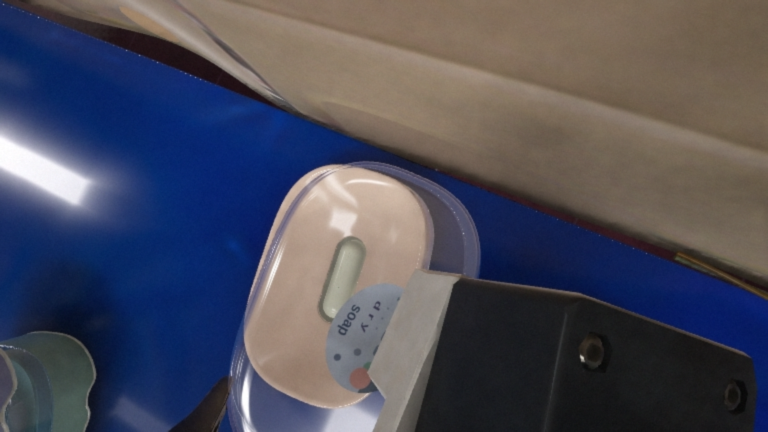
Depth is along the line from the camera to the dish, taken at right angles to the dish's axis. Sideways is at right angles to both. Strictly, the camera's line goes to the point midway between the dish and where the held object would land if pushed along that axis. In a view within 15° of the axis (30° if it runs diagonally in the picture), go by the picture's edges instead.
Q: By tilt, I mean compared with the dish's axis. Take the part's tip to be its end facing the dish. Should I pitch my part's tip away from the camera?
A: No.
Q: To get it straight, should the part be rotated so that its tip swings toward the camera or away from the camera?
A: Toward the camera
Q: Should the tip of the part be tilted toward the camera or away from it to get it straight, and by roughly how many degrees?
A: Toward the camera, 21.5°
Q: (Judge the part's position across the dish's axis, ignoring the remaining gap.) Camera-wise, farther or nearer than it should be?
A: Nearer
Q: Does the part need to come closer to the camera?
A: No.
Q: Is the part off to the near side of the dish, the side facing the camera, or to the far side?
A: near
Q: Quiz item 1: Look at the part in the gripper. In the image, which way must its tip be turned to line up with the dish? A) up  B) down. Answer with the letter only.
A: B
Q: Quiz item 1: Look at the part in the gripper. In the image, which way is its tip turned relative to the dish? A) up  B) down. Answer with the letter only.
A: A
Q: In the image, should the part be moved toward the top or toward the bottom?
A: Top
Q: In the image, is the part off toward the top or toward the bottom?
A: Bottom
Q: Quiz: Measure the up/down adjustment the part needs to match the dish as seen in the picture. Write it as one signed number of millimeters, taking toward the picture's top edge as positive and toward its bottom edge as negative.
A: +18 mm
